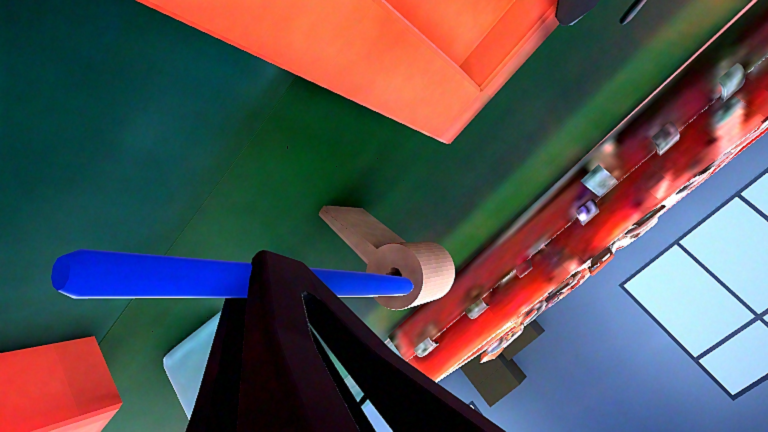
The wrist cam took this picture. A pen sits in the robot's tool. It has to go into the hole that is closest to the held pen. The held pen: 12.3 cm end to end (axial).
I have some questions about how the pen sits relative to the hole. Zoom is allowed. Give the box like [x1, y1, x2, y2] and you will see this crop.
[350, 220, 460, 330]
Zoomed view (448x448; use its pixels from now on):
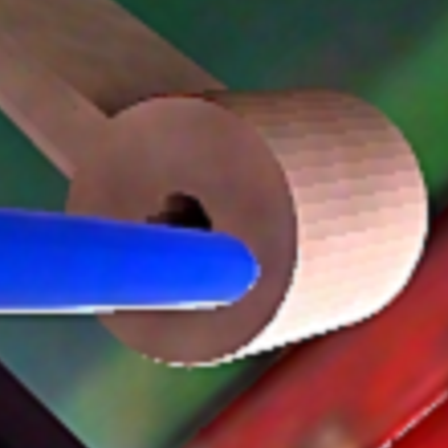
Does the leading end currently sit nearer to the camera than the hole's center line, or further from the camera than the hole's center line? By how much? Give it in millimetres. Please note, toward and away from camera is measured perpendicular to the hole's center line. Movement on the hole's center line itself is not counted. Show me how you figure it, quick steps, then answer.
Leading end at (244, 270), hole at (177, 229)
Gap along the axis ≈ 2.9 mm
Pushed straight in, it lands at (258, 266)
Its miss has a component of 71.7 px nearer to the camera
Scale that way ≈ 8.99 px/mm
Offset = 71.7 / 8.99 = 8.0 mm
Answer: nearer, 8.0 mm
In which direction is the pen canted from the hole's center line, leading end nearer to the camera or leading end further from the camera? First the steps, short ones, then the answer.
Leading end at (244, 270)
30 mm back along its center line: (79, 263)
If it were straight, that would be at (71, 308)
The difference has a component of 15.0 px nearer to the camera
At about 10.32 px/mm, that's 15.0 / 10.32 = 1.5 mm
Its back end leans asin(1.5 / 30) = 3° that way, so its leading end points further from the camera
Answer: further
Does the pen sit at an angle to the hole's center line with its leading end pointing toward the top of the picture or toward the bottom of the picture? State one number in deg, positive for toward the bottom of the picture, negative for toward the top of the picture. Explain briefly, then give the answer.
Leading end at (244, 270)
30 mm back along its center line: (79, 263)
If it were straight, that would be at (71, 308)
The difference has a component of 42.2 px toward the top of the picture
At about 12.51 px/mm, that's 42.2 / 12.51 = 3.4 mm
Its back end leans asin(3.4 / 30) = 7° that way, so its leading end points toward the bottom of the picture
Answer: 7
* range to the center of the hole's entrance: 18.6 cm
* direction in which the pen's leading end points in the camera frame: [0.49, 0.15, 0.86]
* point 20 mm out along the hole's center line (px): (66, 249)
